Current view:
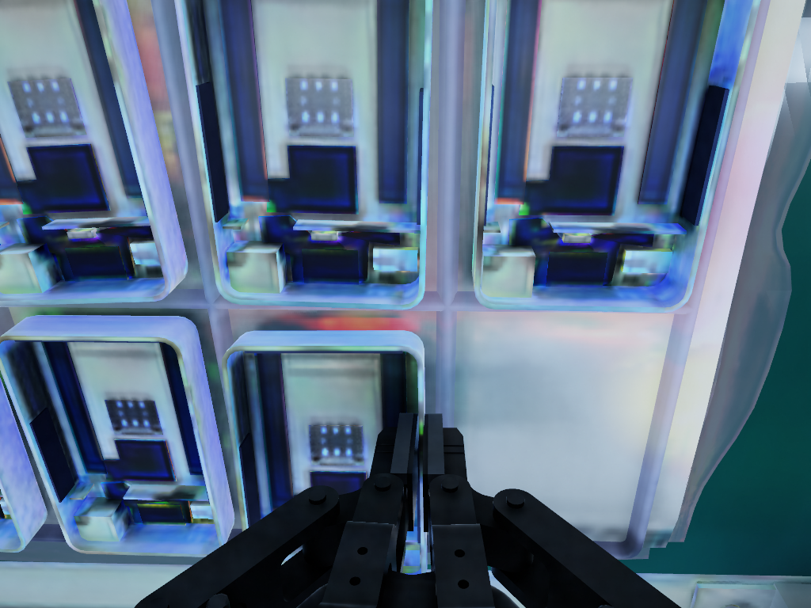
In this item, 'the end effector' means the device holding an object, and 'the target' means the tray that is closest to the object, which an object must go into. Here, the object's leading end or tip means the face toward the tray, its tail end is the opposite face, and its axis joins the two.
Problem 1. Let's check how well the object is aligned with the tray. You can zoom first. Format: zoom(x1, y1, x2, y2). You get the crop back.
zoom(140, 158, 590, 608)
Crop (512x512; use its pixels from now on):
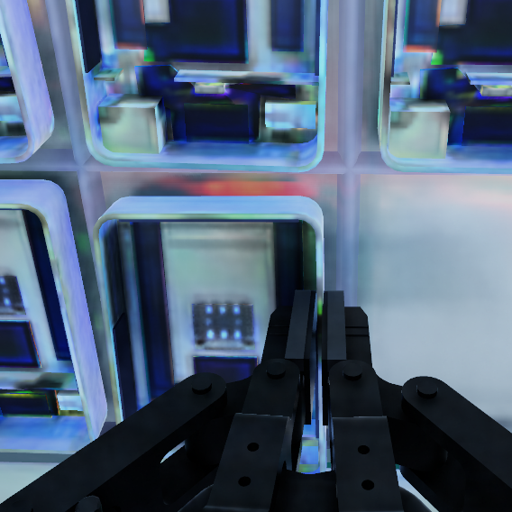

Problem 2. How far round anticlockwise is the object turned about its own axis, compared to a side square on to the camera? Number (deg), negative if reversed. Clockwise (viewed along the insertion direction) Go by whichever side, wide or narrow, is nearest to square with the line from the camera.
18

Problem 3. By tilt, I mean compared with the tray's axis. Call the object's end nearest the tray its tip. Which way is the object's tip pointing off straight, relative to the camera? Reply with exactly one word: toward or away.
away

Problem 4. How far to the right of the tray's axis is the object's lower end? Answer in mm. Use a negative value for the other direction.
1.1

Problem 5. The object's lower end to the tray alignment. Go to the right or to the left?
left

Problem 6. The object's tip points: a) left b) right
b

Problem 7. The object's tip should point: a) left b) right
a

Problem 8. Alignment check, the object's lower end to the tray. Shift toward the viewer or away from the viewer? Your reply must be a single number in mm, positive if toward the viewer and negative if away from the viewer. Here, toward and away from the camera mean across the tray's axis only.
0.3

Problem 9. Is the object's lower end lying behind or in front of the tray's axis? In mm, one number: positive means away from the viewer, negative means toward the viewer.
0.3

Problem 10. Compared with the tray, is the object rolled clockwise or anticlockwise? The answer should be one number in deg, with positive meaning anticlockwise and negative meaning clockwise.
1

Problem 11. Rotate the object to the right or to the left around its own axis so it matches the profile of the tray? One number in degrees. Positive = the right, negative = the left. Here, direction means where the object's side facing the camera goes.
1
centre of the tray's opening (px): [226, 323]
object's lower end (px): [225, 341]
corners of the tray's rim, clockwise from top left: [85, 170], [345, 173], [340, 446], [133, 440]
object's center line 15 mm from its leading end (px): [217, 366]
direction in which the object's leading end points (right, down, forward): [0.06, -0.29, 0.95]
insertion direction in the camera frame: [0.05, -0.44, 0.90]
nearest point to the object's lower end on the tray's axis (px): [222, 339]
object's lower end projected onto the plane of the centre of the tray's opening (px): [229, 324]
